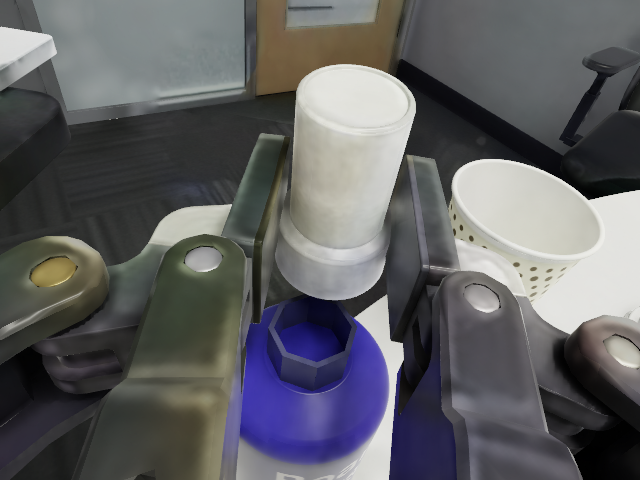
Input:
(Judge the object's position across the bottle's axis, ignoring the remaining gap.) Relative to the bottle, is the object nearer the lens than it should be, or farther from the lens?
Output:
Farther

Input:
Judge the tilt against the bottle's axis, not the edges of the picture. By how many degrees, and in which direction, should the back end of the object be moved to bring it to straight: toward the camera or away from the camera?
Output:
8°, away from the camera

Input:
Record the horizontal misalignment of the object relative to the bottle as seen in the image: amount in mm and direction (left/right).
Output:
0.7 mm right

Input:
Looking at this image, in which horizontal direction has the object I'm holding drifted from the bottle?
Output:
To the right.
